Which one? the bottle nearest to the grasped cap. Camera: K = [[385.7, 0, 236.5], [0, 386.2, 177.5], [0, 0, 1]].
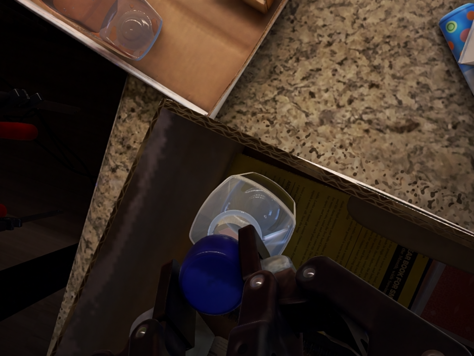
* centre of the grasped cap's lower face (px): [219, 264]
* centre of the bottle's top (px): [229, 243]
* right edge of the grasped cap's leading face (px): [251, 264]
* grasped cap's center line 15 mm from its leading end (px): [214, 277]
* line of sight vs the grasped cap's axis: 23°
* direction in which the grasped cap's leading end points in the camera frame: [0.08, -0.16, 0.98]
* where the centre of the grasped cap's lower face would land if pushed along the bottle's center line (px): [231, 248]
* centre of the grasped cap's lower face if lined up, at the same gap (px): [217, 258]
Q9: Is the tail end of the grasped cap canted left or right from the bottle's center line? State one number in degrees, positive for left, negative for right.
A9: -4
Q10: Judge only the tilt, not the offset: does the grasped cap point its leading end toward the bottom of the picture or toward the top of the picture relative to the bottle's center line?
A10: up
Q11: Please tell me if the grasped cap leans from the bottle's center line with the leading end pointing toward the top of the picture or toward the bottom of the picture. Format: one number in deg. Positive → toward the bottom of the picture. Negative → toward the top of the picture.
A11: -7
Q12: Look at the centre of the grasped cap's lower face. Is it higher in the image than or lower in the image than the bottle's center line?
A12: lower
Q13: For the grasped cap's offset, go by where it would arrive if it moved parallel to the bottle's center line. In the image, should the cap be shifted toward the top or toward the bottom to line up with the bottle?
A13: Toward the top
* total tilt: 8°
